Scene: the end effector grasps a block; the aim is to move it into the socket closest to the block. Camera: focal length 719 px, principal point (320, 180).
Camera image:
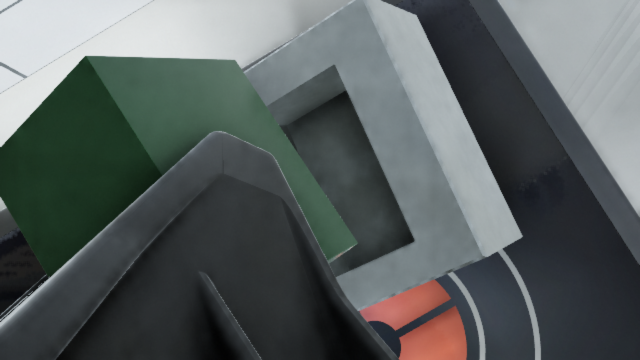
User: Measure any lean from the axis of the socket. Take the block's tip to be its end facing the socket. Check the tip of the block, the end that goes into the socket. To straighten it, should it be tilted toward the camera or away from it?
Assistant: Toward the camera
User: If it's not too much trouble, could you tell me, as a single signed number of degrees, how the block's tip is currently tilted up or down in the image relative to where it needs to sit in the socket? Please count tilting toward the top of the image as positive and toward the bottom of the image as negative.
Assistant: +5°
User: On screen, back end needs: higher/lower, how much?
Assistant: Higher, 5°
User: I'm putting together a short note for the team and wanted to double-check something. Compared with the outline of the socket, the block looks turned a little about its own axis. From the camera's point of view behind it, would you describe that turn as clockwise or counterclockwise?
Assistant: Counterclockwise
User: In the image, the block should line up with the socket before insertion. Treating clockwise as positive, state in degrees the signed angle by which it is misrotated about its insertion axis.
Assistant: -9°
